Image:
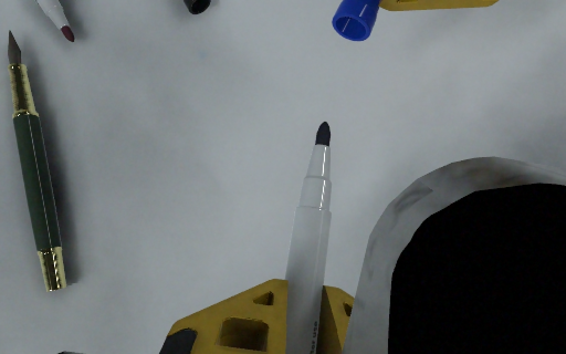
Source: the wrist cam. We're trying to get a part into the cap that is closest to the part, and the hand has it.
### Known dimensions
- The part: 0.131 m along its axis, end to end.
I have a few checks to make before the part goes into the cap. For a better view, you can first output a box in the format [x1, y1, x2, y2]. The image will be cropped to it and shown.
[200, 0, 470, 270]
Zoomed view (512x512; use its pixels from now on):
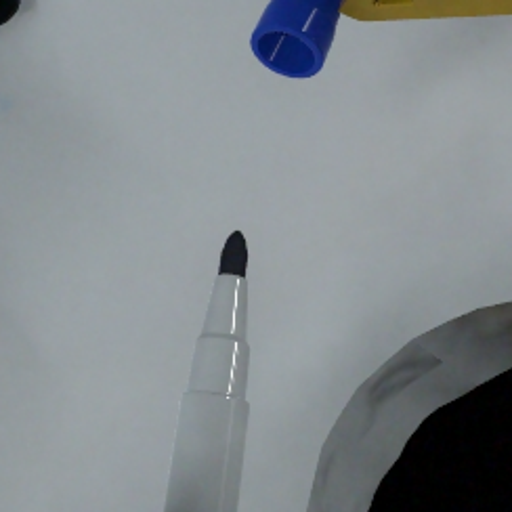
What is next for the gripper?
Swing the part's tail end 15° to the left, pivoting on its leading end. Move the part 5.1 mm to the left. Then push it straight in.
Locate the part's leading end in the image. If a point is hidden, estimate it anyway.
[237, 231]
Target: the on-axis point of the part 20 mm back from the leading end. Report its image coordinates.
[222, 344]
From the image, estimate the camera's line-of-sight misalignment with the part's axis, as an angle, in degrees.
69
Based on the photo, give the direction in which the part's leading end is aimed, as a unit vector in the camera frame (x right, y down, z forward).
[0.15, -0.97, 0.21]
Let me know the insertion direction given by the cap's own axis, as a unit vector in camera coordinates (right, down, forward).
[0.41, -0.89, 0.19]
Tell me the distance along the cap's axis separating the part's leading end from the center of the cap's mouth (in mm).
33.6
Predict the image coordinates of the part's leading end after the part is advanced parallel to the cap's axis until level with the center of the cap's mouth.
[309, 69]
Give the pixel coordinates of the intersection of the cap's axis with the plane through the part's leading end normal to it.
[211, 216]
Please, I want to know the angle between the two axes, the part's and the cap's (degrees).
15
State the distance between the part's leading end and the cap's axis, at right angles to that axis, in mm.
5.3
